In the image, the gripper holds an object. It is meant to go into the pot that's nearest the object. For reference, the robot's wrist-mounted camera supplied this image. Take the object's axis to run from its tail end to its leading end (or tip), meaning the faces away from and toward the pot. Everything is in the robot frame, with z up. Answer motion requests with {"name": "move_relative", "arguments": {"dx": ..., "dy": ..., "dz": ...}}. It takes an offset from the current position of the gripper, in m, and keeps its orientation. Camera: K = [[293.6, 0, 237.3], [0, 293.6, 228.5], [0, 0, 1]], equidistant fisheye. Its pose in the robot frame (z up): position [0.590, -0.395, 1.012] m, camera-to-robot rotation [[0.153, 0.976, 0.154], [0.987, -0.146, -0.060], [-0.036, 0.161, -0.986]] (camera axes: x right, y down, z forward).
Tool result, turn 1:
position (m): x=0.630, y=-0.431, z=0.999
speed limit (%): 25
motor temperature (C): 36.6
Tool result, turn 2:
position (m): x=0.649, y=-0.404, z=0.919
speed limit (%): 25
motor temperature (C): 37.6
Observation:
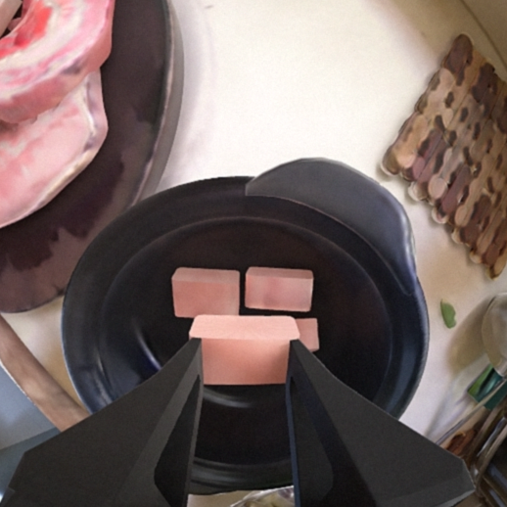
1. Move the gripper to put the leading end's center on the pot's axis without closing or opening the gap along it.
{"name": "move_relative", "arguments": {"dx": 0.027, "dy": -0.007, "dz": 0.000}}
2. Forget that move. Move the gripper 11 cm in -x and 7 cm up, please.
{"name": "move_relative", "arguments": {"dx": -0.110, "dy": 0.000, "dz": 0.070}}
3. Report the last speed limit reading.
25%
